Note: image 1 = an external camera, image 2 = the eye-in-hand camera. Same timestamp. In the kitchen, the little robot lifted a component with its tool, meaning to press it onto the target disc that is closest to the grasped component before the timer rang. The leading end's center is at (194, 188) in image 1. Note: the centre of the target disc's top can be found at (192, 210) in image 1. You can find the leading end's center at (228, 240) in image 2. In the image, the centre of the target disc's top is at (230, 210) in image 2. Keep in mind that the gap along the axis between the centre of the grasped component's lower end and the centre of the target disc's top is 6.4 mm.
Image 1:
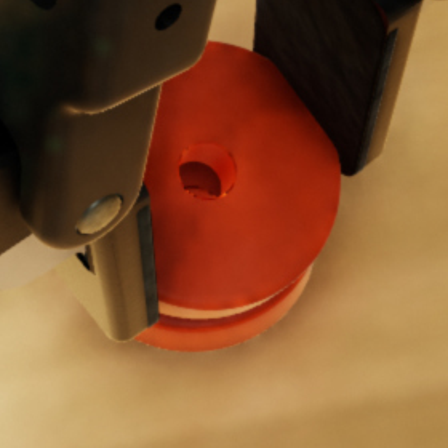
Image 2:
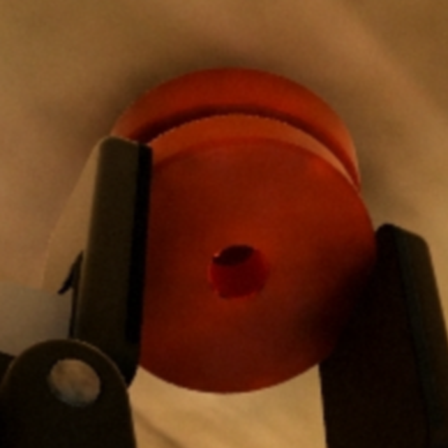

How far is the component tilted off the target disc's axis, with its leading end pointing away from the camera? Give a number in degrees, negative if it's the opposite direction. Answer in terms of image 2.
15

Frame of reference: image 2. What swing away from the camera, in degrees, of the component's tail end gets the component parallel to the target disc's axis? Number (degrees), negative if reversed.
15

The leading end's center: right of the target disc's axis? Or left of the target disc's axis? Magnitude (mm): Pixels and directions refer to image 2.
left, 0.2 mm

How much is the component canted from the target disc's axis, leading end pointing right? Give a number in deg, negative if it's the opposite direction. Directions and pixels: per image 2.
-8

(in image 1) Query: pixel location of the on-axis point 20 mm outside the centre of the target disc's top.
(193, 137)

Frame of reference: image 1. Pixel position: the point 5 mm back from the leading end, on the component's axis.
(201, 178)

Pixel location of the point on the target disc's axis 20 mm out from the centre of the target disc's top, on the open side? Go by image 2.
(230, 314)

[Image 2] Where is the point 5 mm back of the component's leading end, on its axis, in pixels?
(234, 257)

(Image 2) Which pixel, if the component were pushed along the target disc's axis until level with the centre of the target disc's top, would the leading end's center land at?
(228, 209)

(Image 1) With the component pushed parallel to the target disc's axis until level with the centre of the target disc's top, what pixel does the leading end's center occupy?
(193, 209)
